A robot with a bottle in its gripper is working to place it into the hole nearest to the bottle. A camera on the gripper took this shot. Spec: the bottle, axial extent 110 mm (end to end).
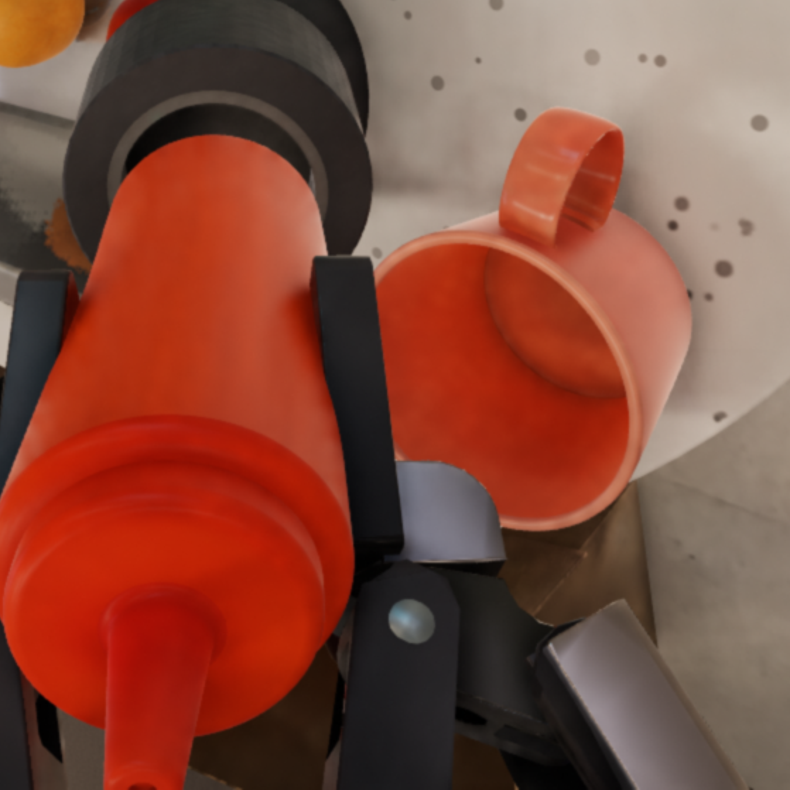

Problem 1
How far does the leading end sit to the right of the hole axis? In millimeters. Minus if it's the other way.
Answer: -0.4

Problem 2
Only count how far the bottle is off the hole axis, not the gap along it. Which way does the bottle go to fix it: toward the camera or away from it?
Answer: Away from the camera, 5.9 mm.

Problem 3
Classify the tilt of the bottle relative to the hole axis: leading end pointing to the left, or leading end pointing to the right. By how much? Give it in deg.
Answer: Left, 1°

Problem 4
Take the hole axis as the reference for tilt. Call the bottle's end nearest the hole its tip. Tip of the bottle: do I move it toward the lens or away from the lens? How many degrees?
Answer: Toward the lens, 4°

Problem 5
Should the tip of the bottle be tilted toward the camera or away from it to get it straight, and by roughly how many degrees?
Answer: Toward the camera, 4°
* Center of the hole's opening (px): (218, 193)
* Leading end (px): (215, 230)
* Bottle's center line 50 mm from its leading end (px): (223, 394)
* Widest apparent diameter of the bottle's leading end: 211 px
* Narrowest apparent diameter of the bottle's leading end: 189 px
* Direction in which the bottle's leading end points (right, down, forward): [-0.07, -0.42, 0.91]
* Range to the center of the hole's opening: 21.3 cm
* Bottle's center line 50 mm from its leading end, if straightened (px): (213, 416)
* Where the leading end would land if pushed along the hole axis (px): (216, 164)
